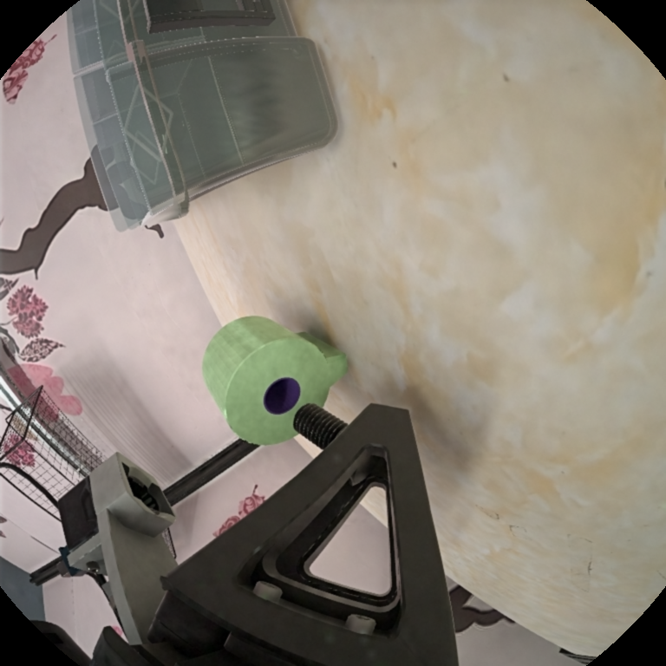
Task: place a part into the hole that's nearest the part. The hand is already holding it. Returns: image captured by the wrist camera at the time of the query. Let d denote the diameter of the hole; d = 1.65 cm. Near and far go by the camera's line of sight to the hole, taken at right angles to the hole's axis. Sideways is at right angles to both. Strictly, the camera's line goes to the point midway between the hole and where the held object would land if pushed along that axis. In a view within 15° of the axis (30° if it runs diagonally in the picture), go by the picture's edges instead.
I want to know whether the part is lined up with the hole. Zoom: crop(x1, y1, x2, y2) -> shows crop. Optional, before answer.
crop(250, 320, 420, 490)
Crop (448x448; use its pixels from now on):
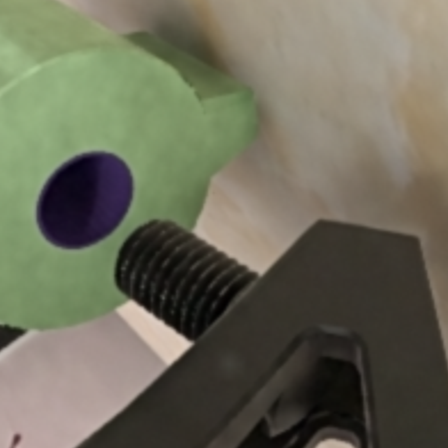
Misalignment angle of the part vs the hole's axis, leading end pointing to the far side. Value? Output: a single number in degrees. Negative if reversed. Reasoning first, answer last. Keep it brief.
If it were straight, the part would be seen about 47° from end-on
It's seen about 58° from end-on
Its tail end leans 58 - 47 = 11° to the far side, so its leading end points to the near side
So: -11
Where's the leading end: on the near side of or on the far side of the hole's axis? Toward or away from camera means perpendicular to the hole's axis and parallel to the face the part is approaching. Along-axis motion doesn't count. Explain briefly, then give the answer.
Leading end at (140, 254), hole at (86, 201)
Gap along the axis ≈ 12.3 mm
Pushed straight in, it lands at (101, 217)
Its miss has a component of 21.8 px to the far side
Scale that way ≈ 4.52 px/mm
Offset = 21.8 / 4.52 = 4.8 mm
So: far side
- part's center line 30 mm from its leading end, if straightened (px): (266, 366)
